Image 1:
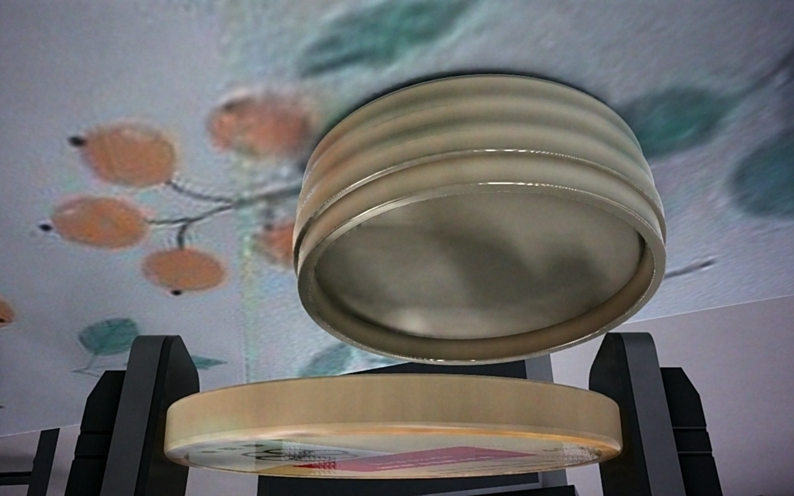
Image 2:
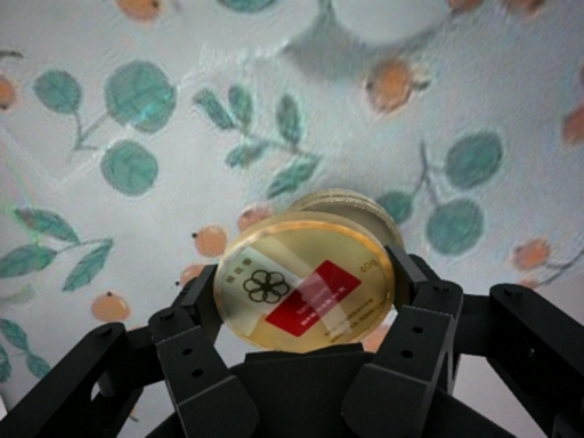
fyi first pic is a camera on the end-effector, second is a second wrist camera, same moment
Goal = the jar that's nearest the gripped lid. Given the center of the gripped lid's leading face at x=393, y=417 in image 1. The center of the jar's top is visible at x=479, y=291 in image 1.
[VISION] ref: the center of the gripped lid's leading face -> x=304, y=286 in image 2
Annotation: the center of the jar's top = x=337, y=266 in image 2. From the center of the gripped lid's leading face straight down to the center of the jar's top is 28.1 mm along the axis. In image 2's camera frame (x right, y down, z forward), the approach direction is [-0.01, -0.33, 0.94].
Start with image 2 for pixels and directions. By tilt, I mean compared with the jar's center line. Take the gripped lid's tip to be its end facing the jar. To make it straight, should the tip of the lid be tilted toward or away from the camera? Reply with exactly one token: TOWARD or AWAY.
AWAY
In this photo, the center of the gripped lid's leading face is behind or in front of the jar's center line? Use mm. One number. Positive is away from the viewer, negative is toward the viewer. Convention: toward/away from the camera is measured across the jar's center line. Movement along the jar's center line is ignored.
-8.7
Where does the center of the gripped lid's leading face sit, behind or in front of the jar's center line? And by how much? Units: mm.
In front, 8.7 mm
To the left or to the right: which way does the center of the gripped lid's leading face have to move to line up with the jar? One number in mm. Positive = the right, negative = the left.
16.9
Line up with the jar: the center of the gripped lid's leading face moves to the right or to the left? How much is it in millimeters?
Right, 16.9 mm
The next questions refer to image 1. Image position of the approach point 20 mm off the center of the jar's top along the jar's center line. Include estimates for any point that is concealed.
x=487, y=386
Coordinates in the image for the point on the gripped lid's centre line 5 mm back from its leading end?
x=393, y=447
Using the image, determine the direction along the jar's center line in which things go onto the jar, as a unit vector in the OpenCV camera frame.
[-0.02, -0.85, 0.53]
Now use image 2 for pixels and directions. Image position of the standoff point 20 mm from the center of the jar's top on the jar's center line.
x=343, y=287
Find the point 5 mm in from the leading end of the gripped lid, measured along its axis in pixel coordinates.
x=304, y=294
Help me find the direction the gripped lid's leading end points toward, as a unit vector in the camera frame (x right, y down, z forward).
[-0.02, -0.51, 0.86]
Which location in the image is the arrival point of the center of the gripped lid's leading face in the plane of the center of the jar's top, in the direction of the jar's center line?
x=301, y=257
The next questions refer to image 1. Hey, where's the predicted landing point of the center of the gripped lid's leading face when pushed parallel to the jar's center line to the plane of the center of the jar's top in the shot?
x=390, y=274
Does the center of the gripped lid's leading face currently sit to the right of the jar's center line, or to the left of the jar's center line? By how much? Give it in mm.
Left, 17.0 mm
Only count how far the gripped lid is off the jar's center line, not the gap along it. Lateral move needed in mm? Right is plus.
17.0 mm
